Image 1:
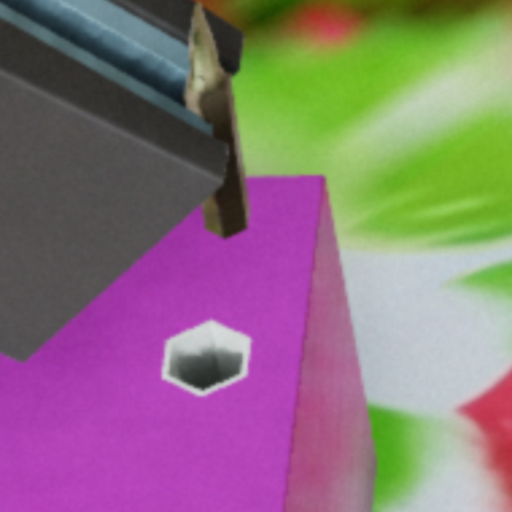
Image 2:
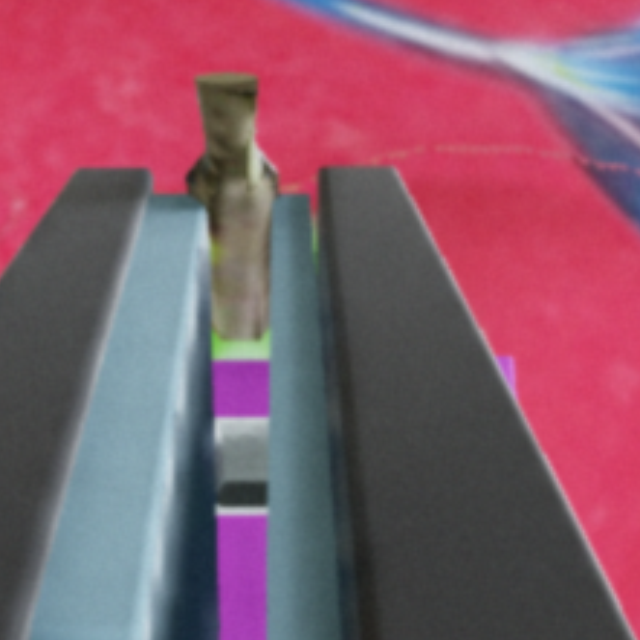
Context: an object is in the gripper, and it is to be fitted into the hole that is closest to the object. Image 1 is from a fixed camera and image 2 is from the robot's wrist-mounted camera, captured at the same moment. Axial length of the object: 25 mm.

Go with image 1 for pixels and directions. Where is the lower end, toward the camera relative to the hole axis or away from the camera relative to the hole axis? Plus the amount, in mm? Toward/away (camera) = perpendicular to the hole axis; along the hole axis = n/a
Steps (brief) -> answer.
Image 1: lower end at [228, 221], hole at [206, 358]
Image 2: lower end at [240, 316], hole at [246, 465]
Let g be the gap along the axis, d the offset away from image 1's camera, and s the offset to the right in image 1
s ≈ 4.1 mm
In image 1 it looks 10.9 mm out along the axis: 0.67 g + 0.74 d = 10.9
In image 2 it looks 0.0 mm across the axis (right is positive): -0.98 d - 0.22 s = 0.0
Solving: g = 17.3 mm, d = -0.9 mm
Answer: Toward, 0.9 mm

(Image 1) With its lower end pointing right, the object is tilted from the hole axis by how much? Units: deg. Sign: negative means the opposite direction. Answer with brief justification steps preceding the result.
Lower end at [228, 221]
20 mm back along its center line: [203, 55]
If it were straight, that would be at [195, 58]
The difference has a component of 7.9 px right
At about 12.17 px/mm, that's 7.9 / 12.17 = 0.6 mm
Its top leans asin(0.6 / 20) = 2° that way, so its lower end points left
Answer: -2

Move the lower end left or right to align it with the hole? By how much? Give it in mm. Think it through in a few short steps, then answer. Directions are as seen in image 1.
Lower end at [228, 221], hole at [206, 358]
Gap along the axis ≈ 17.3 mm
Pushed straight in, it lands at [254, 356]
Its miss has a component of 47.8 px right
Scale that way ≈ 11.63 px/mm
Offset = 47.8 / 11.63 = 4.1 mm
Answer: Left, 4.1 mm
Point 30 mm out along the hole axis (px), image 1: [157, 120]
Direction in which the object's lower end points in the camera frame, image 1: [0.08, 0.70, 0.71]
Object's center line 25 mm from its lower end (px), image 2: [226, 77]
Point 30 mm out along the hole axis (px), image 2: [240, 292]
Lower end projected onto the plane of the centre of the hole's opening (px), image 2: [244, 410]
